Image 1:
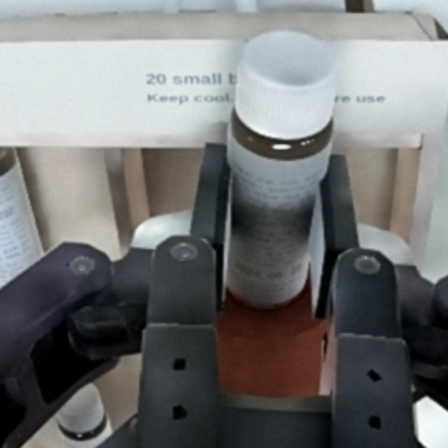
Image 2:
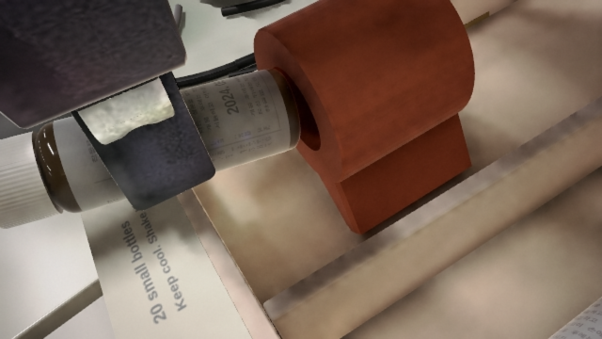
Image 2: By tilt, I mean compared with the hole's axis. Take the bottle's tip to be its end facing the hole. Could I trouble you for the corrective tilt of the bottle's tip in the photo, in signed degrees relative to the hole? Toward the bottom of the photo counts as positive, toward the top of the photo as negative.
-12°
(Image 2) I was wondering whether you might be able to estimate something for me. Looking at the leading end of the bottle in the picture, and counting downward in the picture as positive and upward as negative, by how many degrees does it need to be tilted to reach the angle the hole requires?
-12°
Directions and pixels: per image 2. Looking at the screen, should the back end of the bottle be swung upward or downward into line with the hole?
downward
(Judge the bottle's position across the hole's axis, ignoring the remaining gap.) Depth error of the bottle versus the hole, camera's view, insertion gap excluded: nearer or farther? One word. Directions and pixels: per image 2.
nearer
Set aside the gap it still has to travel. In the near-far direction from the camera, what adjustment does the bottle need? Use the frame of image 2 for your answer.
Move it farther from the camera.
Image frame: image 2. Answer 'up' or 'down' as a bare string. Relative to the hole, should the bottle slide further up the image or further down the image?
down
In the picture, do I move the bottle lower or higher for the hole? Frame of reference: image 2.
Move it lower in the picture.
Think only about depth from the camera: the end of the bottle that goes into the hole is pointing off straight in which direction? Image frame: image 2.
Away from the camera
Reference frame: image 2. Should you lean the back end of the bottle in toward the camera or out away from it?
away
